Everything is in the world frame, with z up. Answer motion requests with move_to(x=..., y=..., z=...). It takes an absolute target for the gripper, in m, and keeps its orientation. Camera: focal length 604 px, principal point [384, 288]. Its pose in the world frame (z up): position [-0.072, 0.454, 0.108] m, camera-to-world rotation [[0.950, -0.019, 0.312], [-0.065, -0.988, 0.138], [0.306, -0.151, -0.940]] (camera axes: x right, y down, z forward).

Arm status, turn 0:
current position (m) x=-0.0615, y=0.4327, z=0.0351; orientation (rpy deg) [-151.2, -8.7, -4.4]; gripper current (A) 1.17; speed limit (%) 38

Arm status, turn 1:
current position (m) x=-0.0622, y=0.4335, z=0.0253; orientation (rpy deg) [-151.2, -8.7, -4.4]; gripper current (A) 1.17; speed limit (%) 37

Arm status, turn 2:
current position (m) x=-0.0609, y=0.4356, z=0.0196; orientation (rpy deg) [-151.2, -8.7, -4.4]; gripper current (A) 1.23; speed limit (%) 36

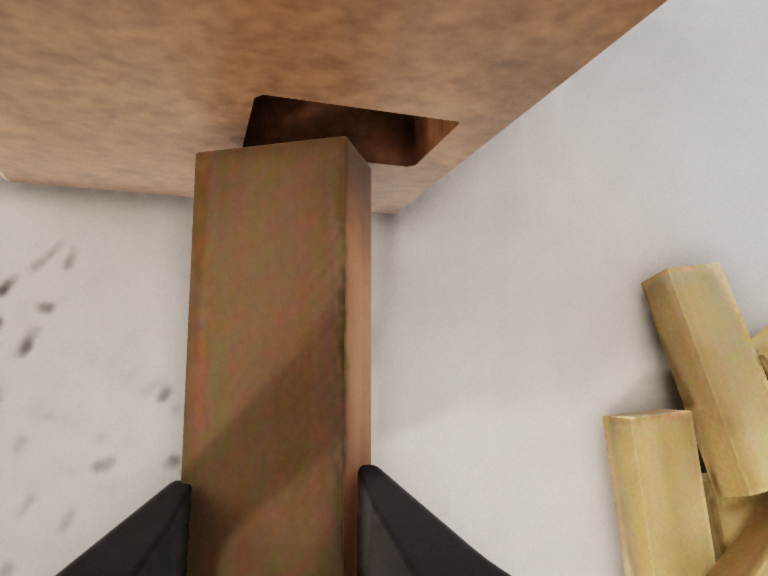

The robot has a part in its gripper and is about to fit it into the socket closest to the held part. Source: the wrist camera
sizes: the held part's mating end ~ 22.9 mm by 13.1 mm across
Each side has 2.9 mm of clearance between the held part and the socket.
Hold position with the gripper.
move_to(x=-0.0609, y=0.4356, z=0.0196)
